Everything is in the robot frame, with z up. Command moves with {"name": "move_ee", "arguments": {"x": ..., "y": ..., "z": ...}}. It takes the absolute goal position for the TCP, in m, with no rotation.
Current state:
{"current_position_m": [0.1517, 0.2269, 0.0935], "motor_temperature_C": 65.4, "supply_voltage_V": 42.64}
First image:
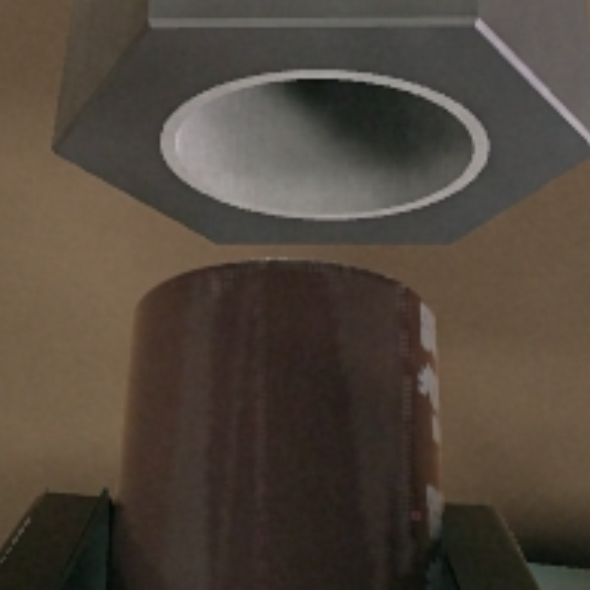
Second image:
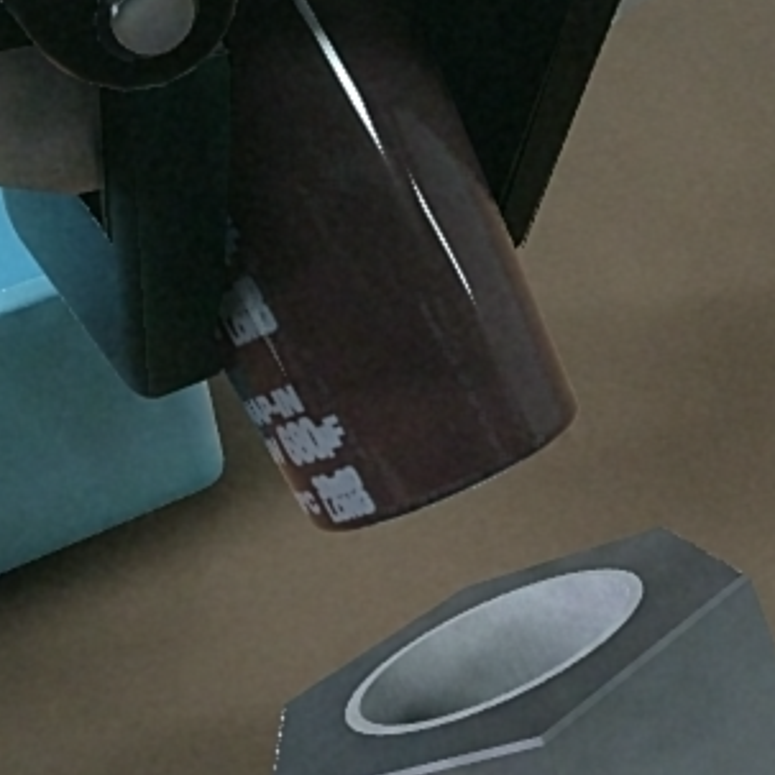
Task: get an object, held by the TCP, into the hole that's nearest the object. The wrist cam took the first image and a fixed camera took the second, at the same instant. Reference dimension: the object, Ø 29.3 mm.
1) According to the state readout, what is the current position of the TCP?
[0.1517, 0.2269, 0.0935]
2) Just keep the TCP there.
{"name": "move_ee", "arguments": {"x": 0.1517, "y": 0.2269, "z": 0.0935}}
